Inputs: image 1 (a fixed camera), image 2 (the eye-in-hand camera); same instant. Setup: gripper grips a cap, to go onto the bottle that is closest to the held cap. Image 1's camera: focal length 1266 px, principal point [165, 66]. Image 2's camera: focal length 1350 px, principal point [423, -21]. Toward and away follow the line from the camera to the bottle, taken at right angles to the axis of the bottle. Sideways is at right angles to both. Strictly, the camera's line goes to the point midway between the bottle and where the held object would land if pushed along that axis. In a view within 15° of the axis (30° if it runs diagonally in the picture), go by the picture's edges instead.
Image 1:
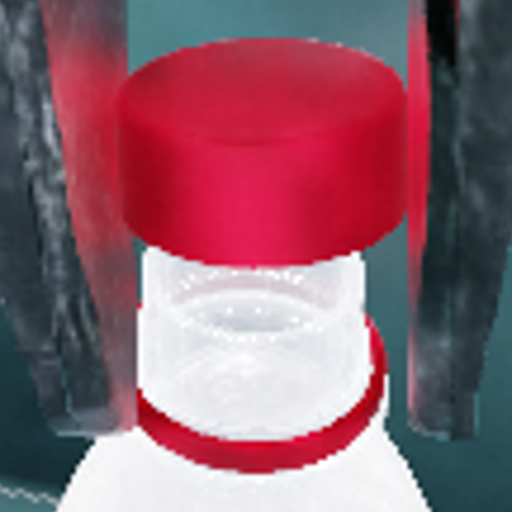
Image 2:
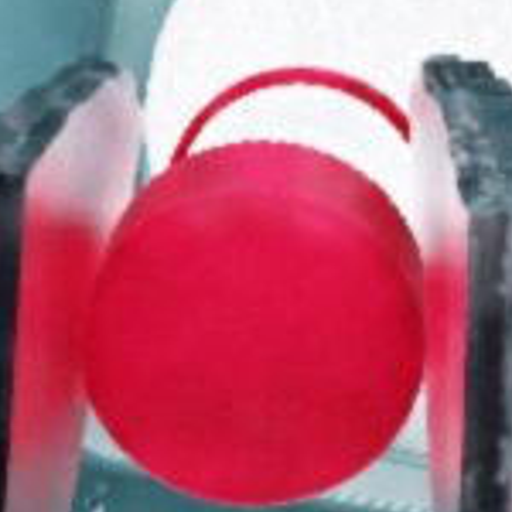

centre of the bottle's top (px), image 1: [252, 265]
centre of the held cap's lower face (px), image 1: [262, 196]
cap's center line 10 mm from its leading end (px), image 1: [259, 112]
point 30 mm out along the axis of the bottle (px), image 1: [258, 28]
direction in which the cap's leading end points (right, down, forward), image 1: [0.06, 0.93, 0.37]
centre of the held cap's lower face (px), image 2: [264, 289]
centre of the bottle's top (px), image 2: [284, 241]
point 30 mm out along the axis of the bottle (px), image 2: [233, 351]
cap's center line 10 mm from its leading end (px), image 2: [254, 341]
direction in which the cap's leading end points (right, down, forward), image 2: [-0.02, -0.25, 0.97]
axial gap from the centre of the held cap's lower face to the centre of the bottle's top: 7.7 mm
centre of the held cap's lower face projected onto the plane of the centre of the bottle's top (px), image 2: [276, 264]
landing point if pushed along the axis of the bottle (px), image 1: [261, 251]
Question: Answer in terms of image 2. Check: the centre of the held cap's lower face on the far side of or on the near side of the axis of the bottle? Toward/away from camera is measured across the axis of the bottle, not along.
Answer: far side
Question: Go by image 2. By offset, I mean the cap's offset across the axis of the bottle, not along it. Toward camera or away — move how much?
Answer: 2.7 mm toward the camera.
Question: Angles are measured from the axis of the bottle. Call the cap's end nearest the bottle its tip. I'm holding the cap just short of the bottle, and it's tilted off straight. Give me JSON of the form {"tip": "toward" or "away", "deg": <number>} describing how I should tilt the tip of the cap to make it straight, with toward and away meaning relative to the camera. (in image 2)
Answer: {"tip": "away", "deg": 6.5}
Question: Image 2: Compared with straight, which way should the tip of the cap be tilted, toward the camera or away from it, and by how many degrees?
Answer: Away from the camera, 6.5°
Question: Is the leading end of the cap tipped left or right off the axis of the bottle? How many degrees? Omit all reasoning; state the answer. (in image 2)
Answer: left, 6.7 deg
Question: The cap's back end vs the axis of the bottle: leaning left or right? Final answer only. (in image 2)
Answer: right
